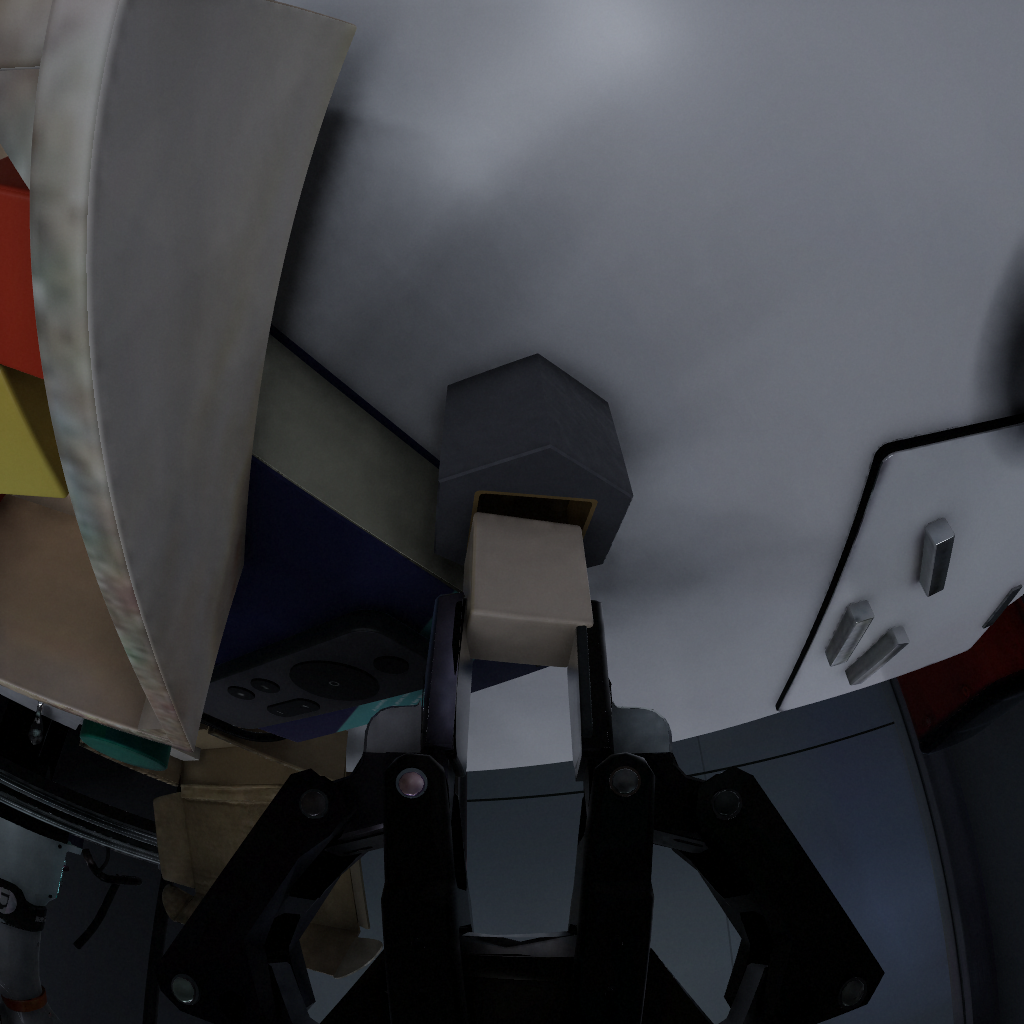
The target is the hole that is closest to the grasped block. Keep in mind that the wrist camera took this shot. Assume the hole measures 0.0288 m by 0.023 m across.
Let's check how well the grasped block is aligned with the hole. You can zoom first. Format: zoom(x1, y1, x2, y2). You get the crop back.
zoom(400, 420, 640, 660)
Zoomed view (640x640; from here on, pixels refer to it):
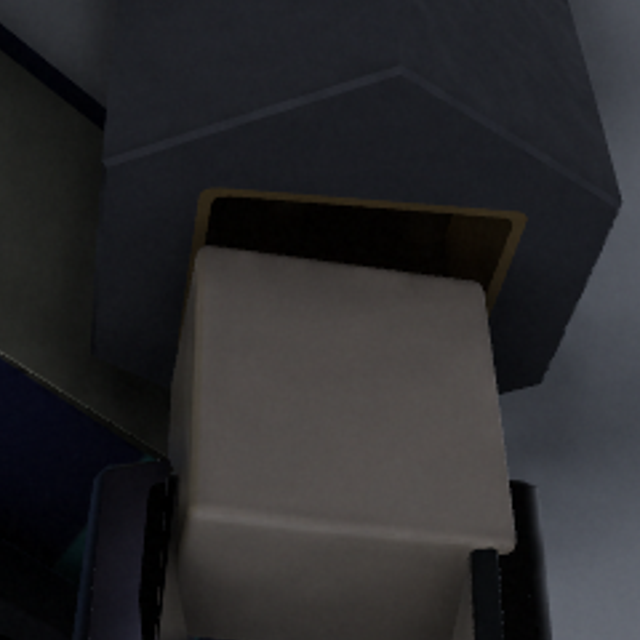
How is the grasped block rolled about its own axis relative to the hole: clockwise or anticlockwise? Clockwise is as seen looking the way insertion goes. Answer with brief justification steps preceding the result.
Across its leading end, its midline runs from (183, 314) to (455, 350)
Matched to the hole, that would run from (183, 317) to (456, 347)
So it's rolled about 2° clockwise
Answer: clockwise
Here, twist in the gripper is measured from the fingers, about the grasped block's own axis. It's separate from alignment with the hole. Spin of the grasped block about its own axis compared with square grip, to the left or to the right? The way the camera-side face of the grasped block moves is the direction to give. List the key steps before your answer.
Across its leading end, its midline runs from (183, 314) to (455, 350)
Square in the fingers, that would run from (183, 333) to (460, 332)
So it's rolled about 12° to the right
Answer: right
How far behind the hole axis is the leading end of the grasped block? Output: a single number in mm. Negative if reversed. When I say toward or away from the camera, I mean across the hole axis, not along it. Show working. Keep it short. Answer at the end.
Leading end at (321, 332), hole at (344, 286)
Gap along the axis ≈ 4.3 mm
Pushed straight in, it lands at (319, 298)
Its miss has a component of 10.1 px away from the viewer
Scale that way ≈ 6.53 px/mm
Offset = 10.1 / 6.53 = 1.5 mm
Answer: 1.5
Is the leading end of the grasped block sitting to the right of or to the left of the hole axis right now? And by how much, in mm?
left, 2.6 mm
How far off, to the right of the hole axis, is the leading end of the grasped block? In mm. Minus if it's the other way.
-2.6
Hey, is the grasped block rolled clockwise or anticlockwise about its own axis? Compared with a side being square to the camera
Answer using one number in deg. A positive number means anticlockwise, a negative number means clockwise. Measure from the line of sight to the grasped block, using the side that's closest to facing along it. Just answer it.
-10
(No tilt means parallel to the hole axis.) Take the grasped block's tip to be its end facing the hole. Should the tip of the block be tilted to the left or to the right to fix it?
The tip should be tilted to the left.
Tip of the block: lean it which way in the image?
Left
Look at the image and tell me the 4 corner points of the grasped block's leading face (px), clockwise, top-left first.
(197, 239), (485, 278), (428, 413), (171, 382)
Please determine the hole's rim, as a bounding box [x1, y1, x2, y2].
[188, 194, 515, 366]
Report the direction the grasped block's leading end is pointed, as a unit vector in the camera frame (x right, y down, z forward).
[0.02, -0.73, 0.68]
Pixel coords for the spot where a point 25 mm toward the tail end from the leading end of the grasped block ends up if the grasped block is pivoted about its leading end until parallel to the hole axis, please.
(333, 557)
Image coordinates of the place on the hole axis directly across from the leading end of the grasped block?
(347, 321)
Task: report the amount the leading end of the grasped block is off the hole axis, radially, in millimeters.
3.0 mm
